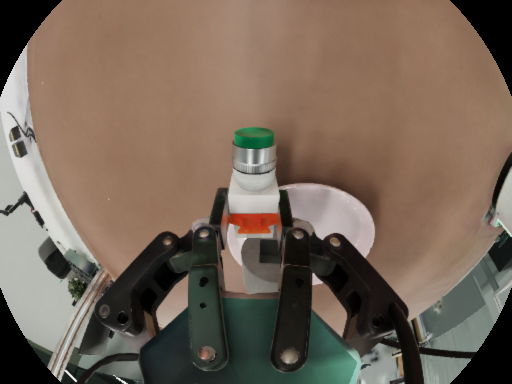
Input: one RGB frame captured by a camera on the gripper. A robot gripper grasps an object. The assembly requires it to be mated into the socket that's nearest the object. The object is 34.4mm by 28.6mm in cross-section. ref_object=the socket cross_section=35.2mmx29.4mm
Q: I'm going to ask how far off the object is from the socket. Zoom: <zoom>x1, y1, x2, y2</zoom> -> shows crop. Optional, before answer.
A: <zoom>120, 50, 380, 310</zoom>
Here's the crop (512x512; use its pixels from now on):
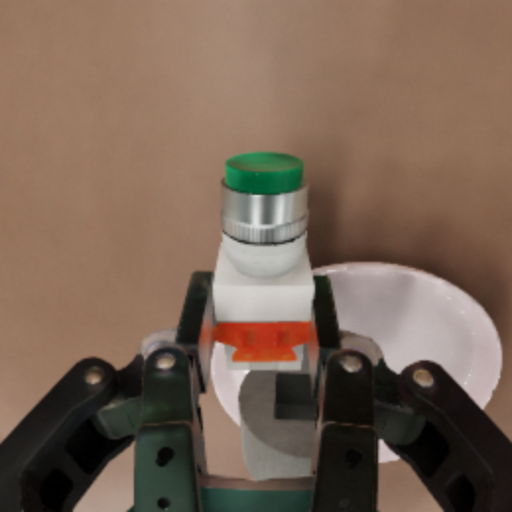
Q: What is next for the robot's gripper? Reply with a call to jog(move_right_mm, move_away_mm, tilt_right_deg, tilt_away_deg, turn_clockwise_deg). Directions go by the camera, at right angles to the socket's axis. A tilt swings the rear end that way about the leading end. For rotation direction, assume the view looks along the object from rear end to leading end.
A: jog(22.5, 7.8, 0, 1, 5)
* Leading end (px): x=263, y=361
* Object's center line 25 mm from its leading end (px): x=263, y=314
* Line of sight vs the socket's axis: 39 degrees
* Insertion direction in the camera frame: [-0.01, 0.84, 0.55]
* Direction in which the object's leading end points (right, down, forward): [-0.01, 0.83, 0.56]
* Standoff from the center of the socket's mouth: 30 mm
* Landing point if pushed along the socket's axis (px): x=263, y=405
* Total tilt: 1 degree
